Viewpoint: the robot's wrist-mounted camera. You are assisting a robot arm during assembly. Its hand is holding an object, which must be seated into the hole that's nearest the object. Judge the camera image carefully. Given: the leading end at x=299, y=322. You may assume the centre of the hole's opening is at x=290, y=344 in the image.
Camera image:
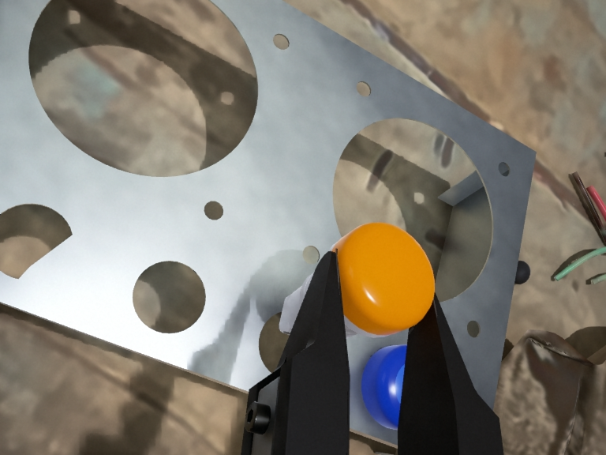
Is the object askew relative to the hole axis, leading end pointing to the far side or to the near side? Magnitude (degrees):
5.9° to the near side
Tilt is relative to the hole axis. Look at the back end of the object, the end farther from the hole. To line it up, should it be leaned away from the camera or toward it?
Toward it
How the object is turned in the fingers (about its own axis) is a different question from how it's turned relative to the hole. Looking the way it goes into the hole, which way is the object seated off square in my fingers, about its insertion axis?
Clockwise
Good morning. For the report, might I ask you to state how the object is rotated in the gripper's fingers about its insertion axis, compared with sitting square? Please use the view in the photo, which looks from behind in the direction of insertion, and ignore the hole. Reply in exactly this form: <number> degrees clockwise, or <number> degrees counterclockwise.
2.3 degrees clockwise
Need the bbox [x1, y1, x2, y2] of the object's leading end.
[275, 297, 321, 346]
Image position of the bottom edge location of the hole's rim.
x=296, y=379
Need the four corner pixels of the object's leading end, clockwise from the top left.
x=283, y=297, x=321, y=312, x=315, y=346, x=275, y=332
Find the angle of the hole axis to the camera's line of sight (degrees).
23.0
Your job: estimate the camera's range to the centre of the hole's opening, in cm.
18.4 cm
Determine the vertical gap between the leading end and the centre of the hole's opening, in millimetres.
7.7
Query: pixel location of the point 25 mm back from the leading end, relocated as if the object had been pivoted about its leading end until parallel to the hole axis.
x=336, y=313
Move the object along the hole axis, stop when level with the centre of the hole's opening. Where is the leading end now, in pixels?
x=289, y=324
